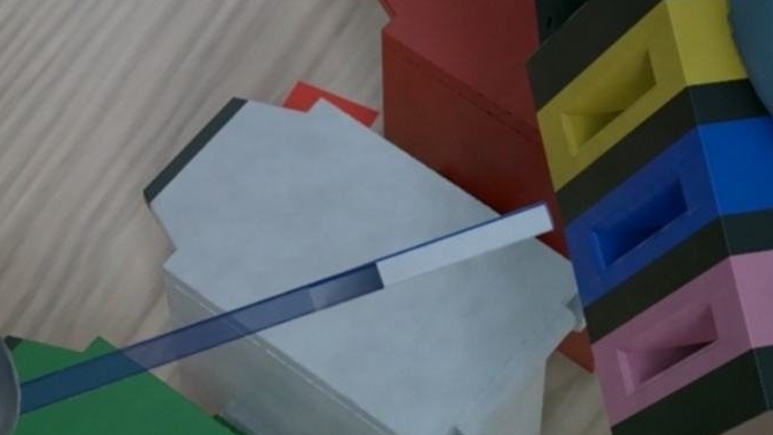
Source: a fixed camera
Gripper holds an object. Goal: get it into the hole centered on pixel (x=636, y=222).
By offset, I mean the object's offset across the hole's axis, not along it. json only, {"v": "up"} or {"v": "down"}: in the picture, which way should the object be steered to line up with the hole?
{"v": "down"}
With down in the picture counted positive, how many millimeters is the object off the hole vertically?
-1.4 mm
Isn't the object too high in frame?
Yes
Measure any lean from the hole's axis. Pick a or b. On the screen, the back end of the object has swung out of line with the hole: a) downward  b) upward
a
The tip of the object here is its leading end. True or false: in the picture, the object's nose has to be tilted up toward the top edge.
False
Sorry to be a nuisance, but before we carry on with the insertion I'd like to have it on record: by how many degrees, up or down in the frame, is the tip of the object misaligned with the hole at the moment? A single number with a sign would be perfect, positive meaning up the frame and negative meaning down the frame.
+10°
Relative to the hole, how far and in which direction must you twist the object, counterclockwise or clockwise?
Twist it 8° counterclockwise.
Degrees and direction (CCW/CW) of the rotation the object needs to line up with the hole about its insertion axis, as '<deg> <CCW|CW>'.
8 CCW
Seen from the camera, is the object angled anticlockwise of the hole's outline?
No
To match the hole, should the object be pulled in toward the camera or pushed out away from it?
Pushed out
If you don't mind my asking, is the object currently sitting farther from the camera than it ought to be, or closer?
closer
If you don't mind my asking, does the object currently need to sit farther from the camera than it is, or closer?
farther
